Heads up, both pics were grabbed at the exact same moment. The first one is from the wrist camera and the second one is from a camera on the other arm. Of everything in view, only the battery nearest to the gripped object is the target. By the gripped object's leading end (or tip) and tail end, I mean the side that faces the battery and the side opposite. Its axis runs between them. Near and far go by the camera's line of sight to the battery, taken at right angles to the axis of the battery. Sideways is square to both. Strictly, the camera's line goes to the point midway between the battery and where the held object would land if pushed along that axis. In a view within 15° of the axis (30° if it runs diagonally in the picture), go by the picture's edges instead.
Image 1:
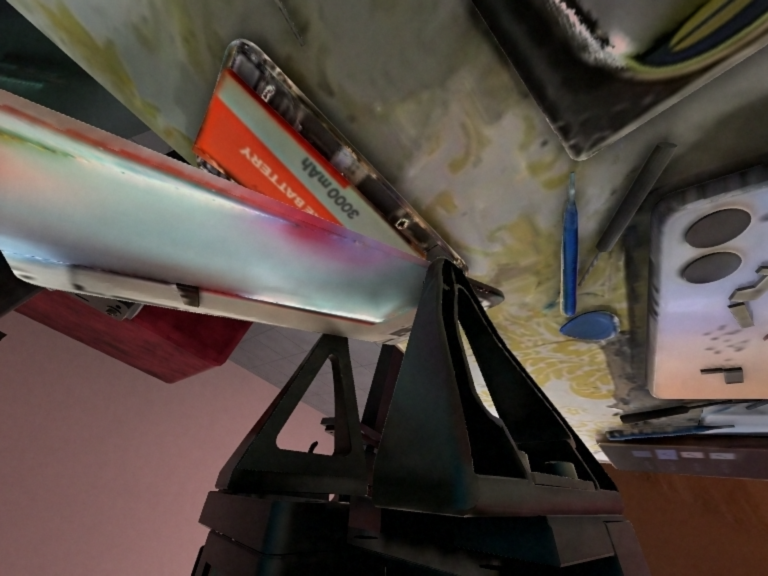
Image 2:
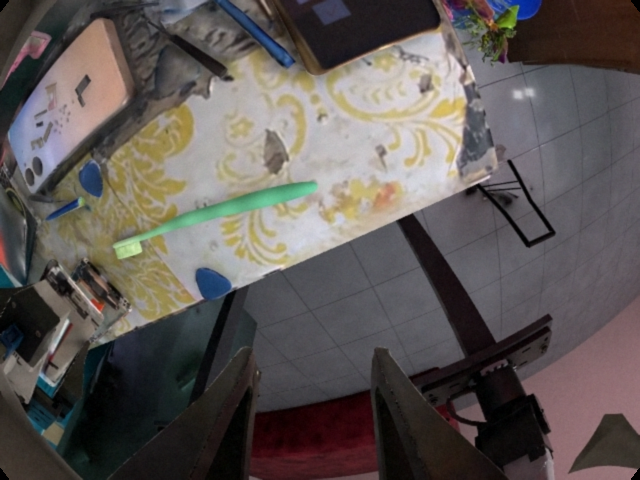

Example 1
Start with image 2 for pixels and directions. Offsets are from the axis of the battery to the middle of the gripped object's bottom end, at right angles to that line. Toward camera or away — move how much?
18.0 mm away from the camera.
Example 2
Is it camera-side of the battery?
Yes.
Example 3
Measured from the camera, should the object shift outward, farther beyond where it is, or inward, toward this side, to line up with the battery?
Outward
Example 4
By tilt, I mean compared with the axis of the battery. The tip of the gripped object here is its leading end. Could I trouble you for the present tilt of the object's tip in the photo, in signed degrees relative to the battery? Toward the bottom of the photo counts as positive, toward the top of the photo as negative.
+3°
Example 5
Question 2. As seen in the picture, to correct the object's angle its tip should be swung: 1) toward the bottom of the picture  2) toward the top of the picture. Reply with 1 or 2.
2
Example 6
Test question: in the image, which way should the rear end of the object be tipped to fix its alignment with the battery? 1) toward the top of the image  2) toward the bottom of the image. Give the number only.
2
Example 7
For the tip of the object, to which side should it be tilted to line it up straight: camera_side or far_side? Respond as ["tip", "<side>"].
["tip", "camera_side"]
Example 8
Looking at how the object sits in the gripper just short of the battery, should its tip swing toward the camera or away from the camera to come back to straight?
Its tip should swing 24° toward the camera.
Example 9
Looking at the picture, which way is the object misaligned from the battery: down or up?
Up
